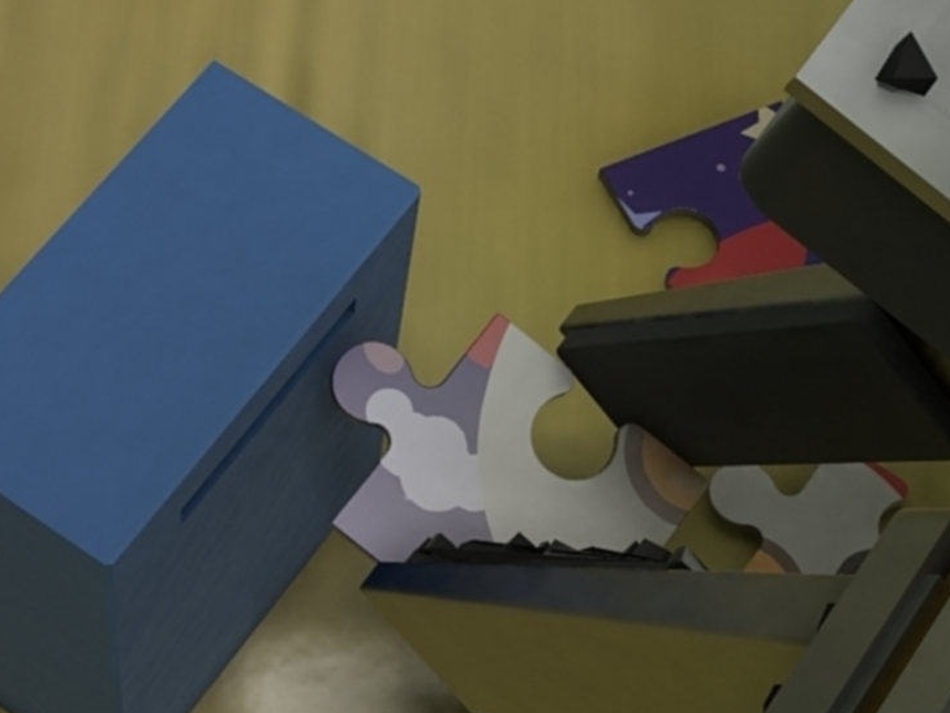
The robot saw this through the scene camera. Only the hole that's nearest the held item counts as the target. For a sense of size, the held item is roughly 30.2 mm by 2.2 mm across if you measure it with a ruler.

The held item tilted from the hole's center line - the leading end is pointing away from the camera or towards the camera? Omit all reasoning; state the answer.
Towards
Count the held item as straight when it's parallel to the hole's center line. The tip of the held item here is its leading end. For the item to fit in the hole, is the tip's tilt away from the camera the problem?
No
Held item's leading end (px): [339, 357]
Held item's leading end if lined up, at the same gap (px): [280, 415]
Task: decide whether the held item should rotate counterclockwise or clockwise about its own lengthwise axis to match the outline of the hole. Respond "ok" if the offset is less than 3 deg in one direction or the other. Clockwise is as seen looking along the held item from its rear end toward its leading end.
Clockwise
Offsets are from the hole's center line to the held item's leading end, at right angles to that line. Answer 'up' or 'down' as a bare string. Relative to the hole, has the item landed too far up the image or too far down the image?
up
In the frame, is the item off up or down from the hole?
up
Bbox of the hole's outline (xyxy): [180, 296, 356, 525]
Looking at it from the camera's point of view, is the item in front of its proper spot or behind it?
behind
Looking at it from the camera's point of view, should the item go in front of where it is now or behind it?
front
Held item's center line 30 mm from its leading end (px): [552, 528]
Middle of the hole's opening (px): [270, 408]
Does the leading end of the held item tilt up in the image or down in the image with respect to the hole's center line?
Up
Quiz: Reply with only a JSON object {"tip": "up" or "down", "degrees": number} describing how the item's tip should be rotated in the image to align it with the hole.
{"tip": "down", "degrees": 6}
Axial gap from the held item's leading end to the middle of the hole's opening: 1 mm
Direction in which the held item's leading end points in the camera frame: [-0.78, -0.62, 0.02]
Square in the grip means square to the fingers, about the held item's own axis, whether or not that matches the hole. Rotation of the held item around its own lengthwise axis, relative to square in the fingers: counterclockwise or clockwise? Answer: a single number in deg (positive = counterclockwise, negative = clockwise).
+12
